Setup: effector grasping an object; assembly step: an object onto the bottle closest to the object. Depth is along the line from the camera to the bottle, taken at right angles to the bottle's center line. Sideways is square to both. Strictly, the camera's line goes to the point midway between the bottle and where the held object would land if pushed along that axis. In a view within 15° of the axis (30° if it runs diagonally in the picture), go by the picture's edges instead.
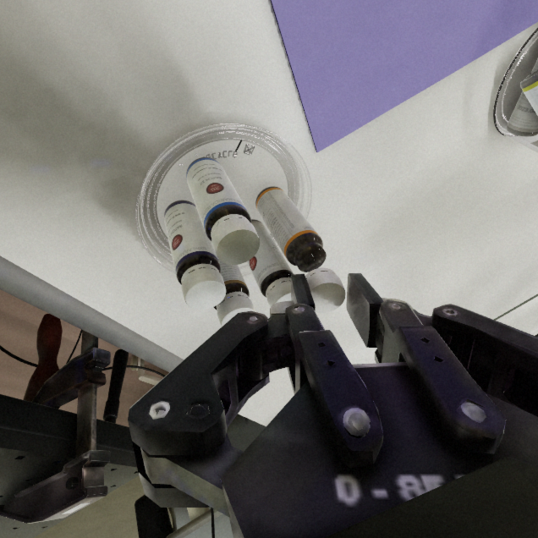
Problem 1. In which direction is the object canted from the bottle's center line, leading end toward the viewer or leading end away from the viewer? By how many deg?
Away, 14.2°
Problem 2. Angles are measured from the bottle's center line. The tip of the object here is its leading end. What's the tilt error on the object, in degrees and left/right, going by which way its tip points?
7.9° right
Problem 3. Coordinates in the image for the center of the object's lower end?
(319, 282)
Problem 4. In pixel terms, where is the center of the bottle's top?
(312, 260)
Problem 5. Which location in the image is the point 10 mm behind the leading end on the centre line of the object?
(324, 294)
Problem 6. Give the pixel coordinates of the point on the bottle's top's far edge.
(317, 268)
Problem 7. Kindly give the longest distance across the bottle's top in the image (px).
32 px
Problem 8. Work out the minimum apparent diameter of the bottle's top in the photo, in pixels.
20 px
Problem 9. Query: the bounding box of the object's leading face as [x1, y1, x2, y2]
[301, 267, 338, 296]
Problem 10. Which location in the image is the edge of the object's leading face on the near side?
(311, 270)
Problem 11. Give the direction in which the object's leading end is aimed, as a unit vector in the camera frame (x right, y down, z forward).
[-0.11, -0.56, 0.82]
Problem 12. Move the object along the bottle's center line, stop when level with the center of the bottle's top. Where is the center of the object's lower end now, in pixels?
(308, 265)
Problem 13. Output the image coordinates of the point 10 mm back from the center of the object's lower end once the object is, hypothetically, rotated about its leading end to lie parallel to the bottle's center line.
(328, 295)
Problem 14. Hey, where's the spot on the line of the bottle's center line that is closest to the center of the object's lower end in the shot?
(323, 277)
